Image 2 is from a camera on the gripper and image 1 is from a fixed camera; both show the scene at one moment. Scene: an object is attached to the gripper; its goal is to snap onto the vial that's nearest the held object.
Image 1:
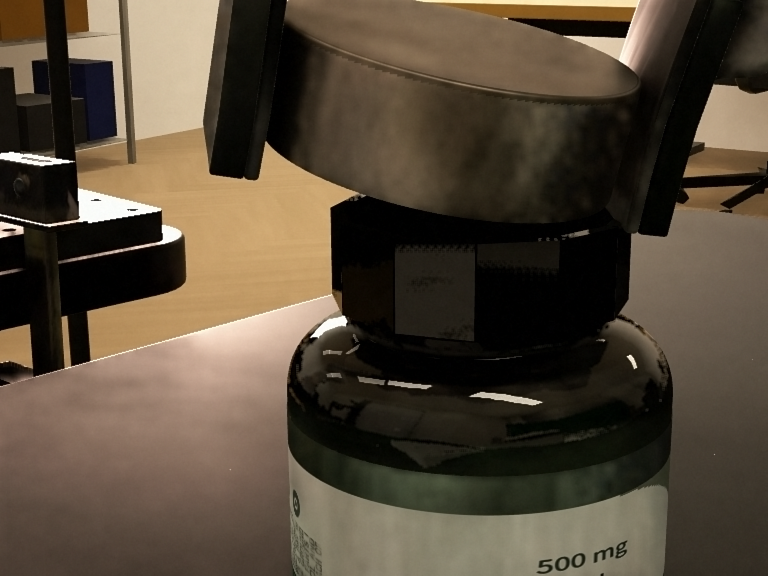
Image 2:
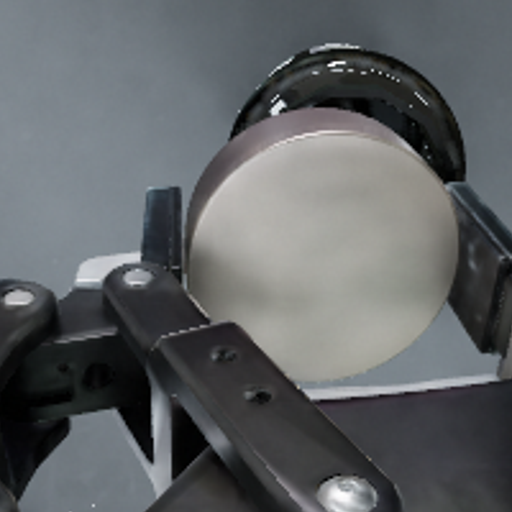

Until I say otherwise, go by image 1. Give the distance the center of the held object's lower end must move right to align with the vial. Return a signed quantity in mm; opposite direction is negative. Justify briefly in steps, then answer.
Leading end at (436,156), vial at (479,208)
Gap along the axis ≈ 9.9 mm
Pushed straight on, it lands at (435,219)
Its miss has a component of 43.8 px left
Scale that way ≈ 6.35 px/mm
Offset = 43.8 / 6.35 = 6.9 mm
=> +6.9
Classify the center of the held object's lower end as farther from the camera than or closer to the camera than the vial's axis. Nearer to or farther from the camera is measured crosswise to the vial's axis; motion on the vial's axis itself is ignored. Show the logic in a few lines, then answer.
Leading end at (436,156), vial at (479,208)
Gap along the axis ≈ 9.9 mm
Pushed straight on, it lands at (435,219)
Its miss has a component of 10.9 px closer to the camera
Scale that way ≈ 1.34 px/mm
Offset = 10.9 / 1.34 = 8.1 mm
=> closer
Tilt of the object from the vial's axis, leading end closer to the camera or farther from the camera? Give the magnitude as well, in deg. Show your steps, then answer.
Leading end at (436,156)
10 mm back along its center line: (449,93)
If it were straight, that would be at (436,90)
The difference has a component of 0.9 px closer to the camera
At about 0.8 px/mm, that's 0.9 / 0.8 = 1.1 mm
Its rear end leans asin(1.1 / 10) = 6° that way, so its leading end points farther from the camera
=> farther, 6°
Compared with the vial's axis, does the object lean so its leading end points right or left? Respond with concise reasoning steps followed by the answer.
Leading end at (436,156)
10 mm back along its center line: (449,93)
If it were straight, that would be at (436,90)
The difference has a component of 13.6 px right
At about 6.66 px/mm, that's 13.6 / 6.66 = 2.0 mm
Its rear end leans asin(2.0 / 10) = 12° that way, so its leading end points left
=> left
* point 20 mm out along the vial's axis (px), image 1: (481,83)
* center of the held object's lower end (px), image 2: (312,230)
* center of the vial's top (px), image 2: (351,193)
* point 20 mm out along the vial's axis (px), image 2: (356,213)
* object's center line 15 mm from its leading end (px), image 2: (325,260)
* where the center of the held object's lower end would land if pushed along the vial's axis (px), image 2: (312,219)
